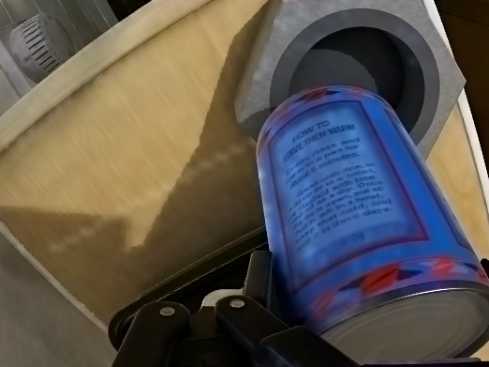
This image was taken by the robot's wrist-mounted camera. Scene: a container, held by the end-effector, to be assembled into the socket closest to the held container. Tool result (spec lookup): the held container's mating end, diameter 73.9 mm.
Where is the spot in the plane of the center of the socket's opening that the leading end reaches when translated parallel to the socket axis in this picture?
[318, 129]
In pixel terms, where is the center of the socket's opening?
[359, 98]
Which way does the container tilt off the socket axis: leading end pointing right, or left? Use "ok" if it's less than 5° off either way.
ok
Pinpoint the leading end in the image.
[329, 147]
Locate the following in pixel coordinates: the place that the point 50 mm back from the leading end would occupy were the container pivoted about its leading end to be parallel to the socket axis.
[359, 197]
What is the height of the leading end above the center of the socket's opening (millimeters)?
25 mm
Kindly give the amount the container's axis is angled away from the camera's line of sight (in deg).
39°
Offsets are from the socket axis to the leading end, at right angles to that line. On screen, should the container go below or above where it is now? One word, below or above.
above
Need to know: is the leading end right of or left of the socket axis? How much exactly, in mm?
left, 22 mm
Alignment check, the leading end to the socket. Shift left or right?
right
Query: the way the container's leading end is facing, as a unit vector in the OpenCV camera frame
[-0.17, -0.69, 0.70]
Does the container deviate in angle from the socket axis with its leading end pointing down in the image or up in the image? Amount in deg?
up, 13°
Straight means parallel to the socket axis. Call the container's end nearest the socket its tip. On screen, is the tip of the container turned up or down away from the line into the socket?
up
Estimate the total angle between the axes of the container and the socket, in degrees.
13°
